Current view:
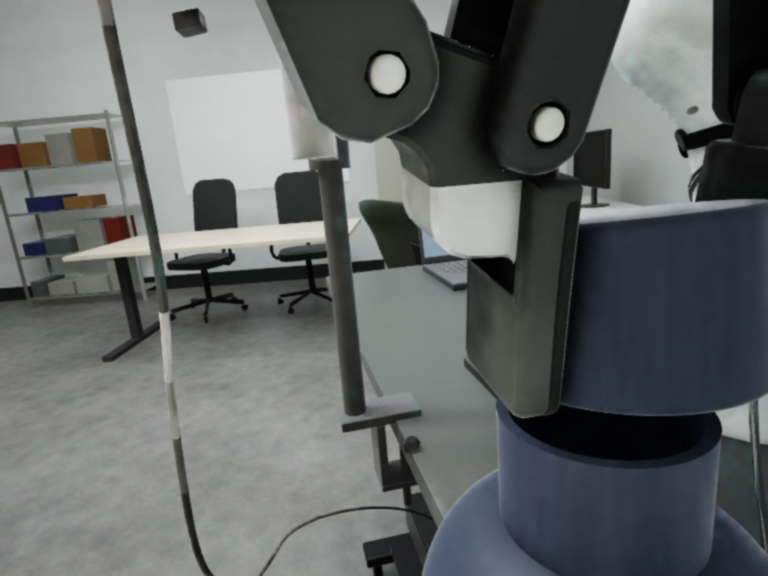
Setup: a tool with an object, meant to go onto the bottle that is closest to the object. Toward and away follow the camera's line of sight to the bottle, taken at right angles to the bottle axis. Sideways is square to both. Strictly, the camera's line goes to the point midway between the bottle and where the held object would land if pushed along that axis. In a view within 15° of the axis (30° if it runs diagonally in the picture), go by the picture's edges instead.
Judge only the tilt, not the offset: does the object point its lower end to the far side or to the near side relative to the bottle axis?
near side
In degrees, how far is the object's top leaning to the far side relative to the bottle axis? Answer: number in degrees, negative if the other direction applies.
5
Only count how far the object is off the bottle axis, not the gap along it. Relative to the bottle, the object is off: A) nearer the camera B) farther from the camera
B
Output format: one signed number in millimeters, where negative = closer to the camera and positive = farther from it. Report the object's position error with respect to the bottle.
4.7
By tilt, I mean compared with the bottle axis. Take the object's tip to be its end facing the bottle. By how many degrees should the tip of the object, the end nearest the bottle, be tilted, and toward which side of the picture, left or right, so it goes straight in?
4° to the left
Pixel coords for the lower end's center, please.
[630, 369]
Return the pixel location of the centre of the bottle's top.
[599, 407]
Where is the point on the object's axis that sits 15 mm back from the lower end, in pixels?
[626, 288]
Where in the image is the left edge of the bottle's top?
[497, 395]
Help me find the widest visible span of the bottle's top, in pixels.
227
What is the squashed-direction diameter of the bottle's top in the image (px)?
98
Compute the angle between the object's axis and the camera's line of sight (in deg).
71
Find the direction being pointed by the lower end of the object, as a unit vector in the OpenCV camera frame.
[0.12, 0.98, 0.14]
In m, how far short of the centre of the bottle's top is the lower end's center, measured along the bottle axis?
0.0058 m
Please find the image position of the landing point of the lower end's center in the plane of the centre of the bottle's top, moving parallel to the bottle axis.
[629, 399]
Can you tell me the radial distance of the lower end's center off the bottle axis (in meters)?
0.0067
